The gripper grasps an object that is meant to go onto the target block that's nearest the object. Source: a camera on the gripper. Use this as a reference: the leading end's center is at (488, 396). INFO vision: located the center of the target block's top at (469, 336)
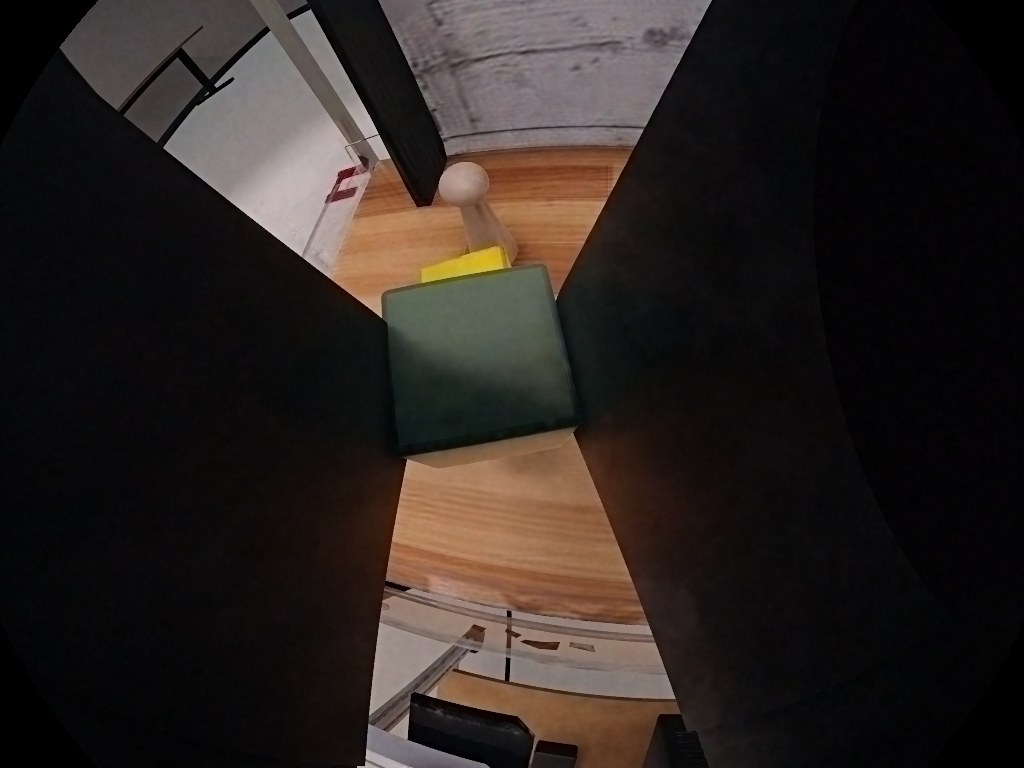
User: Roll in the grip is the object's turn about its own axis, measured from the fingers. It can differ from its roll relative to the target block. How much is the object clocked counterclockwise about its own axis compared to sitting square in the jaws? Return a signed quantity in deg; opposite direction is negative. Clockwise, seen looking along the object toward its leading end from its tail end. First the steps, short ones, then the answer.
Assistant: Across its leading end, its midline runs from (425, 407) to (551, 385)
Square in the fingers, that would run from (425, 404) to (551, 387)
So it's rolled about 2° counterclockwise
Answer: 2

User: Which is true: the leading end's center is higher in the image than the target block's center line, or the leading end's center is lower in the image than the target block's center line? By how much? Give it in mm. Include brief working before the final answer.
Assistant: Leading end at (488, 396), target block at (469, 336)
Gap along the axis ≈ 14.2 mm
Pushed straight on, it lands at (502, 410)
Its miss has a component of 76.7 px down in the image
Scale that way ≈ 3.46 px/mm
Offset = 76.7 / 3.46 = 22.2 mm
Answer: 22.2 mm lower

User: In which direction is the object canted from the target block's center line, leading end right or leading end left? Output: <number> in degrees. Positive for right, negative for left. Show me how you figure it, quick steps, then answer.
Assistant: Leading end at (488, 396)
20 mm back along its center line: (480, 369)
If it were straight, that would be at (458, 367)
The difference has a component of 20.9 px right
At about 5.29 px/mm, that's 20.9 / 5.29 = 4.0 mm
Its tail end leans asin(4.0 / 20) = 12° that way, so its leading end points left
Answer: -12

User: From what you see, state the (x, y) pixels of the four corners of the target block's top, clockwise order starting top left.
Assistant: (417, 267), (502, 242), (538, 427), (433, 448)

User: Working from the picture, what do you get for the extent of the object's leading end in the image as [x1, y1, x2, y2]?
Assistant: [419, 327, 563, 469]

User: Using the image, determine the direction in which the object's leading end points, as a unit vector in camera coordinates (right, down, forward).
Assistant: [0.01, 0.27, 0.96]
